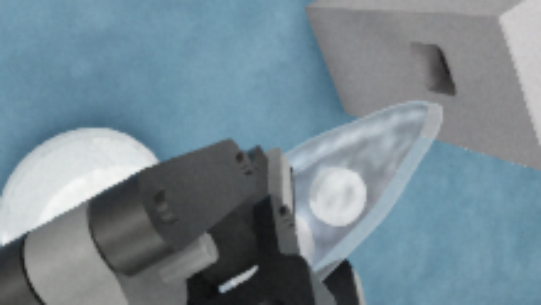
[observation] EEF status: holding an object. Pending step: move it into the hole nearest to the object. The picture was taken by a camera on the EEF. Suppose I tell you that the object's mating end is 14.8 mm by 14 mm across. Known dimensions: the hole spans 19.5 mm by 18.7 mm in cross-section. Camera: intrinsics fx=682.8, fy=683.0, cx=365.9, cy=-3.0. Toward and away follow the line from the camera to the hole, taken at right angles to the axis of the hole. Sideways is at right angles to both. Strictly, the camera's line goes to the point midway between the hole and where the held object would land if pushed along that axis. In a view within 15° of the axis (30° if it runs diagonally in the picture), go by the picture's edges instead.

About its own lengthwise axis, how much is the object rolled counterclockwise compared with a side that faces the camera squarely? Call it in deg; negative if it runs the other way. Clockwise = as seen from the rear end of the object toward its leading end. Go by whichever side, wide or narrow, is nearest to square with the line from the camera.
-26

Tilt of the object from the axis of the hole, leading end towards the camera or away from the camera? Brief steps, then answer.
If it were straight, the object would be seen about 60° from end-on
It's seen about 65° from end-on
Its rear end leans 65 - 60 = 5° away from the camera, so its leading end points towards the camera
So: Towards

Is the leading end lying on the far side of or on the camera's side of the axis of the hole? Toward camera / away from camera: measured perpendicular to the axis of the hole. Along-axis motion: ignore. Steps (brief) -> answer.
Leading end at [432, 105], hole at [432, 68]
Gap along the axis ≈ 10.1 mm
Pushed straight in, it lands at [454, 90]
Its miss has a component of 6.2 px towards the camera
Scale that way ≈ 1.54 px/mm
Offset = 6.2 / 1.54 = 4.0 mm
So: Camera's side

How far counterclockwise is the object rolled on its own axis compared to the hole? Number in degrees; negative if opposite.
4

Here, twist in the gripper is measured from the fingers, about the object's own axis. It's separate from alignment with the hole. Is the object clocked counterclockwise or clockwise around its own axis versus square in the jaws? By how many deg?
1° counterclockwise

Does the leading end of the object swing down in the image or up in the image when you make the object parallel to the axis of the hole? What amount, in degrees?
5° down

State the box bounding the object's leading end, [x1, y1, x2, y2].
[420, 98, 445, 113]

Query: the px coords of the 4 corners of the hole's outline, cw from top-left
[406, 41], [440, 45], [458, 97], [424, 90]

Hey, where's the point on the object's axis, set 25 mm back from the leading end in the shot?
[377, 152]

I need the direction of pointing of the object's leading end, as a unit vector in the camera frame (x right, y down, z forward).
[0.74, -0.51, 0.44]

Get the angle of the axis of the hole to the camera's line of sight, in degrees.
59
